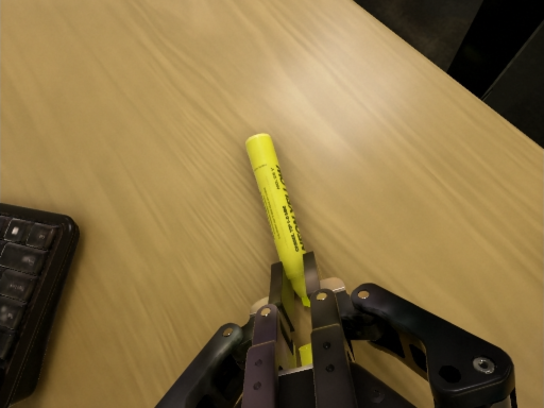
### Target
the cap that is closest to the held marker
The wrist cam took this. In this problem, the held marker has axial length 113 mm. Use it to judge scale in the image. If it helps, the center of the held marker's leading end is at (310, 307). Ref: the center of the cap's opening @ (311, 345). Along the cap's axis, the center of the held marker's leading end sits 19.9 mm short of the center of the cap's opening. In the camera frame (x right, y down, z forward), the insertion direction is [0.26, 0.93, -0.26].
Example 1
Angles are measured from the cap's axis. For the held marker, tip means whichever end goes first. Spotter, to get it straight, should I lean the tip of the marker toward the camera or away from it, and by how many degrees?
Toward the camera, 3.6°

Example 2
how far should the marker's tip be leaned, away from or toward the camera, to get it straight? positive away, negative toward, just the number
-3.6°

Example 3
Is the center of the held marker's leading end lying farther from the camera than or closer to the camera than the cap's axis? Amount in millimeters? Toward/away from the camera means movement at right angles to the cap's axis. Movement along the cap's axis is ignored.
Hard to tell from this view: probably between 4 mm closer and 9 mm farther. A closer look or another angle would help.

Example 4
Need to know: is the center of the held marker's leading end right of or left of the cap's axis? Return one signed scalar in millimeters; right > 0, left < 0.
5

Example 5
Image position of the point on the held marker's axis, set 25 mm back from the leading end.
(297, 266)

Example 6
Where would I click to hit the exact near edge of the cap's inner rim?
(311, 348)

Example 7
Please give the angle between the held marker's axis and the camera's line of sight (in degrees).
81.1

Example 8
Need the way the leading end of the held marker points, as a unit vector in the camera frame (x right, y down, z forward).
[0.28, 0.94, -0.20]

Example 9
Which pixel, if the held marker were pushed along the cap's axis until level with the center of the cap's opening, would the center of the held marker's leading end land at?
(320, 342)

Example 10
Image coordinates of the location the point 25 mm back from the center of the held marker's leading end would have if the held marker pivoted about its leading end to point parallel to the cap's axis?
(298, 266)
